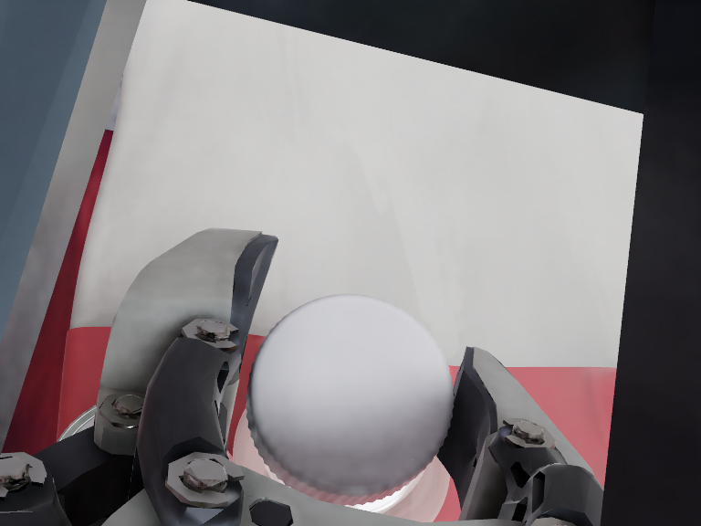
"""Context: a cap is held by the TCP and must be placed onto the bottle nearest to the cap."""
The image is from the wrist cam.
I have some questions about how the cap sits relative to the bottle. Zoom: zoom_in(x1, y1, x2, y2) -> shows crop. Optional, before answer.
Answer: zoom_in(190, 226, 490, 526)
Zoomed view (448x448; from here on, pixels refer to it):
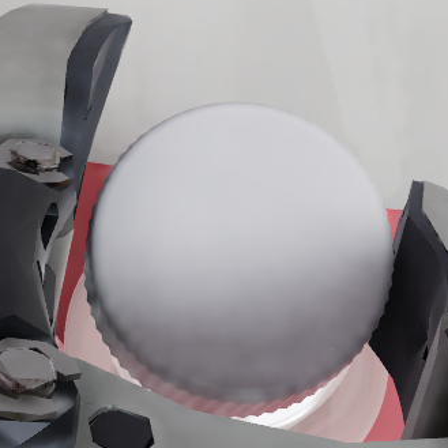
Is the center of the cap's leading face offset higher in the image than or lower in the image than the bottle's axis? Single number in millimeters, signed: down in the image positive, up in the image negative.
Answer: -0.1
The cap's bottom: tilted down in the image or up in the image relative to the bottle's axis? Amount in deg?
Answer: down, 2°
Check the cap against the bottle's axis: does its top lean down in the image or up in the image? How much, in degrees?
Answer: up, 2°
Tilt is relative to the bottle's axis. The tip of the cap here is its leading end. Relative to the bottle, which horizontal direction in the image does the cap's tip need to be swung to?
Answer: Right
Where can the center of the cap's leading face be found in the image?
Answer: (231, 265)
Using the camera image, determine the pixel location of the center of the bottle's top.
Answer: (233, 298)
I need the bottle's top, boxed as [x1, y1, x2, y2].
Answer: [105, 175, 359, 430]
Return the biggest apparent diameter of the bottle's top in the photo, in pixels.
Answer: 257 px
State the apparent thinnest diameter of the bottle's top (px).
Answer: 250 px
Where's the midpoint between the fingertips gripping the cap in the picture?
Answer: (245, 174)
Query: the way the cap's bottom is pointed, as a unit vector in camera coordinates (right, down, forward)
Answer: [-0.13, 0.39, 0.91]
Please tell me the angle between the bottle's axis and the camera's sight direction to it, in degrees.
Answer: 10°
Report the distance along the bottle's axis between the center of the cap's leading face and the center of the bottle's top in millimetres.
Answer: Unclear from nearly end-on: about 23 to 43 mm. A side view would settle it.
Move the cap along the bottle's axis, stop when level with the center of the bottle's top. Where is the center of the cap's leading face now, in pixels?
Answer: (228, 297)
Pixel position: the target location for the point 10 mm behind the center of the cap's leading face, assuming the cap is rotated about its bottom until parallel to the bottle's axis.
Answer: (233, 250)
